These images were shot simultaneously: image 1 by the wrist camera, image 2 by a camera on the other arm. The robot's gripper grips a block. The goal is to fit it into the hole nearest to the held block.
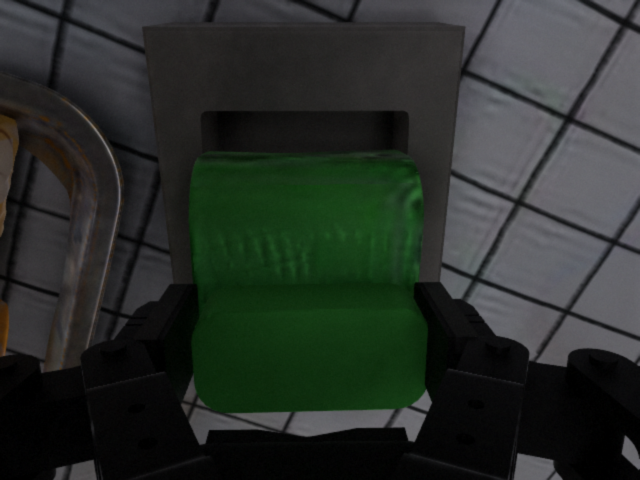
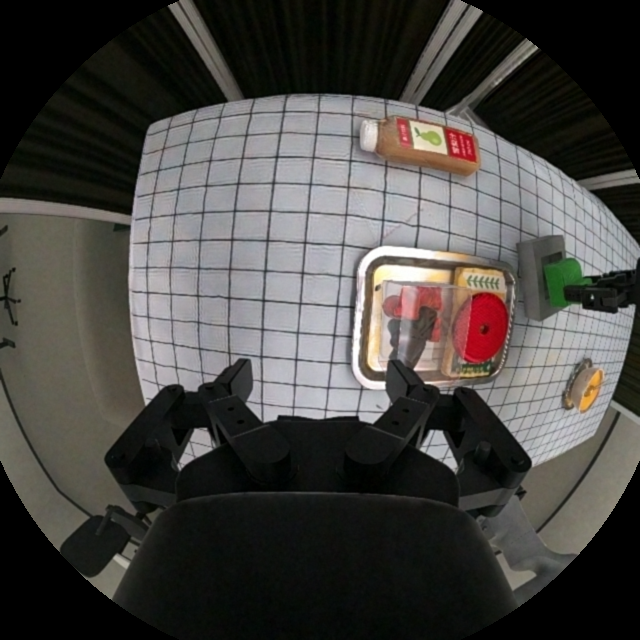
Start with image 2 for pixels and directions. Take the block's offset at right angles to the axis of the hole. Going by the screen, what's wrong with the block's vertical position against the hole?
It's low
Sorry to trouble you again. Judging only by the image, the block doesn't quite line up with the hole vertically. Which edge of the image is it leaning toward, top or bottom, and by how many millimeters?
Bottom, 10 mm
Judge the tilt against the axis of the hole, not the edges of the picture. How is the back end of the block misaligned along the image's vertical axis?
Tilted up
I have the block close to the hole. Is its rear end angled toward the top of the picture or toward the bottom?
Top
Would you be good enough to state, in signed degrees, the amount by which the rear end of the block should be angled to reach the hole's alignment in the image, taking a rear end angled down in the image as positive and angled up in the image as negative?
+8°
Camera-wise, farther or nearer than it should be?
Farther
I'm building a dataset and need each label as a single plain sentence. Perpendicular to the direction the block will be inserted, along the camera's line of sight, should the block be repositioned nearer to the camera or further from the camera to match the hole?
It should be repositioned nearer to the camera.
